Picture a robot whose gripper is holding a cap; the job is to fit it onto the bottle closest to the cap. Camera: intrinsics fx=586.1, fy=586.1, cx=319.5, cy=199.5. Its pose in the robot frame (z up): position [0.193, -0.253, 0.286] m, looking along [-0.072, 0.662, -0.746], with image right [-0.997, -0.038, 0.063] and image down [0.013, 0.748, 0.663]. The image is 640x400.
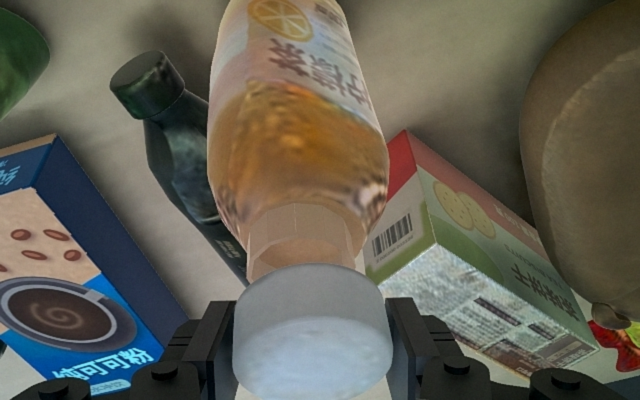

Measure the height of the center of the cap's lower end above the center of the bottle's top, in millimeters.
24.3 mm
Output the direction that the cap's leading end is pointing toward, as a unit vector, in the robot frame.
[0.02, -0.01, -1.00]
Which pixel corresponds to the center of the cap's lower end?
(309, 311)
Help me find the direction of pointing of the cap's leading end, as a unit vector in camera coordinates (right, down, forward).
[-0.08, -0.67, 0.74]
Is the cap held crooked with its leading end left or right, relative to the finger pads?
Left
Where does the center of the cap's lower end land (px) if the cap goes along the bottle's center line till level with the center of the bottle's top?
(305, 244)
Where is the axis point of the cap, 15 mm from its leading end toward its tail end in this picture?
(313, 361)
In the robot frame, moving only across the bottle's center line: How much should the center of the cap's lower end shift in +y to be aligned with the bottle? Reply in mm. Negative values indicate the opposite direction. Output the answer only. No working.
+12.7
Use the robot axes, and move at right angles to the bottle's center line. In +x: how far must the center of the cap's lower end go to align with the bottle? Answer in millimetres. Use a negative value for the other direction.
+0.9
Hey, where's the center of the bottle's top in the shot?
(301, 273)
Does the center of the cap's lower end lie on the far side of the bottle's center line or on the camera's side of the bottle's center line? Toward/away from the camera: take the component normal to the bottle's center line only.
Camera's side
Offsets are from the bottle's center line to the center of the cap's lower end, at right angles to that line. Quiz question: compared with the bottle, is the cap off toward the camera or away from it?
Toward it
